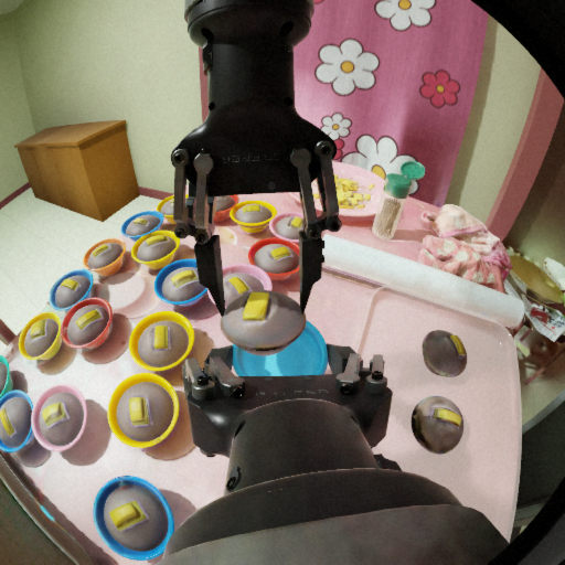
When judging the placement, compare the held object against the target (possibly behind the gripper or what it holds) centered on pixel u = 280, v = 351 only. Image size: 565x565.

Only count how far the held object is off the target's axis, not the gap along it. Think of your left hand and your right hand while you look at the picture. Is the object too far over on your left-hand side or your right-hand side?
It's too far over on the left-hand side.

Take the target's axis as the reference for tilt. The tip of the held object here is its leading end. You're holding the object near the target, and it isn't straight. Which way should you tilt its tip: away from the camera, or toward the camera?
away

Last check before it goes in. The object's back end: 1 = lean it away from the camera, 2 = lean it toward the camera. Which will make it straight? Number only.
2

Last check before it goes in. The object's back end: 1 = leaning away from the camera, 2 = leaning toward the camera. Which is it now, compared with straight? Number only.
1

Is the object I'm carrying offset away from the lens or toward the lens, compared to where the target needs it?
It's offset away from the lens.

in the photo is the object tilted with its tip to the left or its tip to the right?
right
